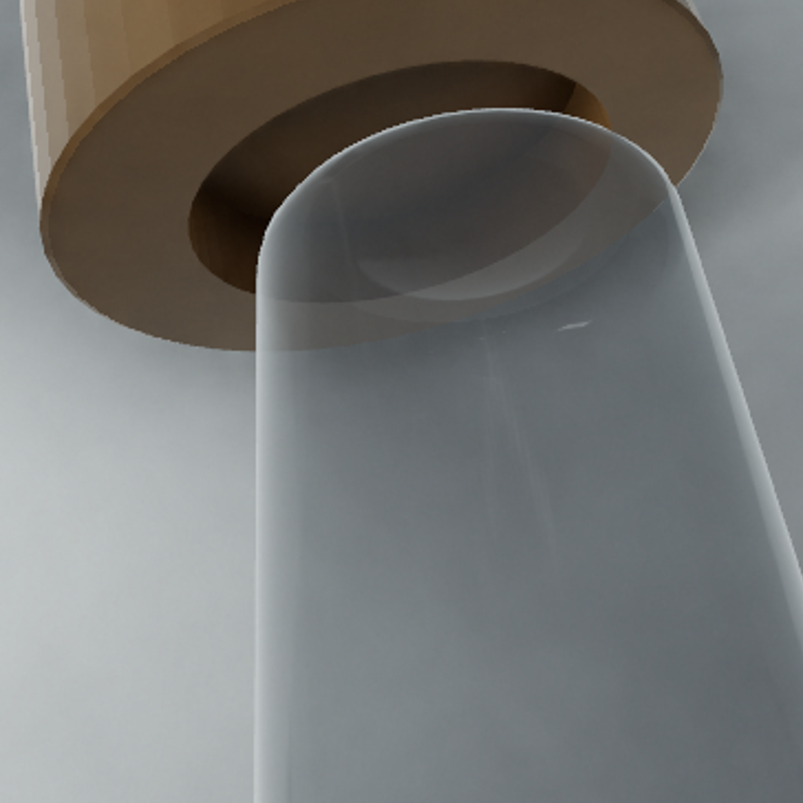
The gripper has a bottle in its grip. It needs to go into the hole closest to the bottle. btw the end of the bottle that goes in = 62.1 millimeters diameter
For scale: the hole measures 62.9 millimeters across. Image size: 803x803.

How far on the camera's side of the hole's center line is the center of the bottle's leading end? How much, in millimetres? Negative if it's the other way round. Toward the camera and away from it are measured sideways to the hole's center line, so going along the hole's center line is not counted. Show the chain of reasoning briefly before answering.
Leading end at (472, 233), hole at (411, 197)
Gap along the axis ≈ 6.4 mm
Pushed straight in, it lands at (461, 197)
Its miss has a component of 14.5 px away from the camera
Scale that way ≈ 3.29 px/mm
Offset = 14.5 / 3.29 = 4.4 mm
So: -4.4

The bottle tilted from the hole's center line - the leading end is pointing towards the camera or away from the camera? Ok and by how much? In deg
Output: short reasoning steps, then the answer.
If it were straight, the bottle would be seen about 63° from end-on
It's seen about 54° from end-on
Its tail end leans 63 - 54 = 9° towards the camera, so its leading end points away from the camera
So: away, 9°

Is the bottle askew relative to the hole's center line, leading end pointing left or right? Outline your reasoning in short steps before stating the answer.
Leading end at (472, 233)
50 mm back along its center line: (525, 565)
If it were straight, that would be at (578, 567)
The difference has a component of 50.8 px left
At about 8.15 px/mm, that's 50.8 / 8.15 = 6.2 mm
Its tail end leans asin(6.2 / 50) = 7° that way, so its leading end points right
So: right

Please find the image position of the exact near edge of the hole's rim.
(369, 76)

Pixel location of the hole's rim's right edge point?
(612, 136)
